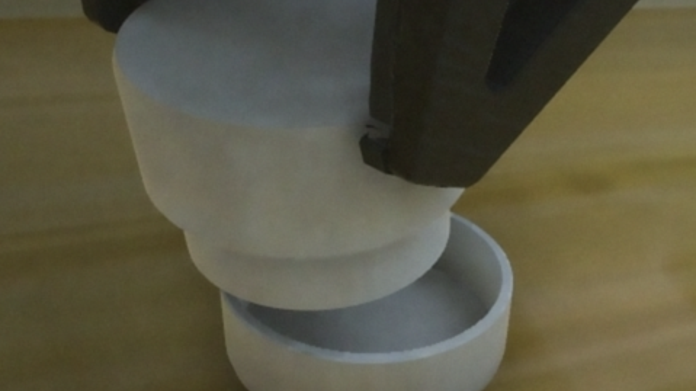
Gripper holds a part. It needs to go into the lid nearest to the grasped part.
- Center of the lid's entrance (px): [372, 268]
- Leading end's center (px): [322, 224]
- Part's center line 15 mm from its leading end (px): [309, 112]
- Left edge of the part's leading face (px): [187, 229]
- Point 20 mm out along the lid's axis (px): [374, 116]
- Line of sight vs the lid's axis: 54 degrees
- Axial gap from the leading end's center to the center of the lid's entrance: 5 mm
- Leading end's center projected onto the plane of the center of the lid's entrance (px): [323, 260]
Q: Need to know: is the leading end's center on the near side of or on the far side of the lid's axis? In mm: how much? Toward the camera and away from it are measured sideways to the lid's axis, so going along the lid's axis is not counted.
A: 2 mm to the far side
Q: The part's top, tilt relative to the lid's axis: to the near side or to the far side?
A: Near side
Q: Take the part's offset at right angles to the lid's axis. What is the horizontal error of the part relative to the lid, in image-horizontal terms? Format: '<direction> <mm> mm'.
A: left 6 mm
